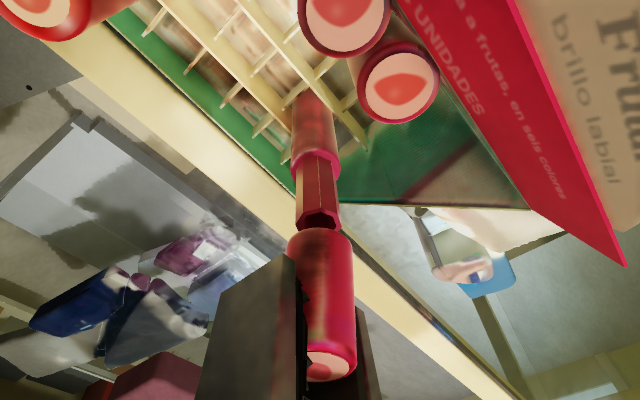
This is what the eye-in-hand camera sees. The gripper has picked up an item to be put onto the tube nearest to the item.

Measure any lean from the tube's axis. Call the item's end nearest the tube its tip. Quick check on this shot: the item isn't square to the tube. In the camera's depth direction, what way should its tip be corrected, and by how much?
Away from the camera, 3.7°
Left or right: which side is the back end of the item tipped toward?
Left
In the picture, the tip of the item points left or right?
right
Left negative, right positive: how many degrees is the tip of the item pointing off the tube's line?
4.6°
